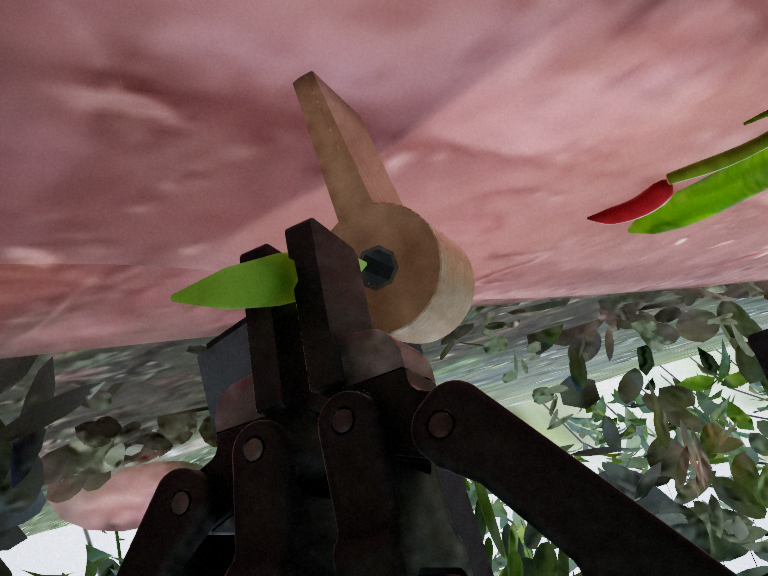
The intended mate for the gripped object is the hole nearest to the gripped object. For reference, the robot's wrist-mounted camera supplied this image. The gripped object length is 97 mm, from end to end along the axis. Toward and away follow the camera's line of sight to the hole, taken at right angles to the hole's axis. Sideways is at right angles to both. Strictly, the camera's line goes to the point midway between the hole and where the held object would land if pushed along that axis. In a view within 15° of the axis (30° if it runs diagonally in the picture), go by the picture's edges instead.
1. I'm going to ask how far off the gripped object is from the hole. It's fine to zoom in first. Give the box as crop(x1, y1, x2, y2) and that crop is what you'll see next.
crop(340, 240, 440, 340)
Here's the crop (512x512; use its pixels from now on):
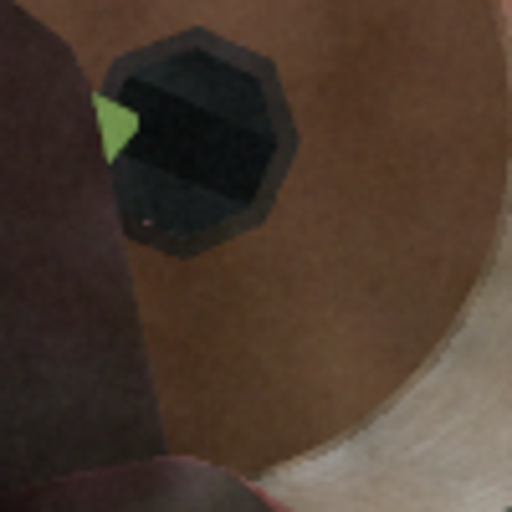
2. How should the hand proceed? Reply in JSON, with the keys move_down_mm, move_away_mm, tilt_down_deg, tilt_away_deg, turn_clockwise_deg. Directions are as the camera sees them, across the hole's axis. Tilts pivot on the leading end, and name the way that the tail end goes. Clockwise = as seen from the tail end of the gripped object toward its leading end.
{"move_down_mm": -0.1, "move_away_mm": 1.8, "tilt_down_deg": -10, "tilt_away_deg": 10, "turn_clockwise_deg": 0}
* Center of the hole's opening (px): (185, 142)
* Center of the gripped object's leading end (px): (131, 121)
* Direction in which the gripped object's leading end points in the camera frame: [0.29, -0.10, 0.95]
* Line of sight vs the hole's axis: 25°
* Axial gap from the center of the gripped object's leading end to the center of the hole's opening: 11.9 mm
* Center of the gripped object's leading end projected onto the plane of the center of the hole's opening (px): (208, 155)
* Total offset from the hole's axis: 1.8 mm
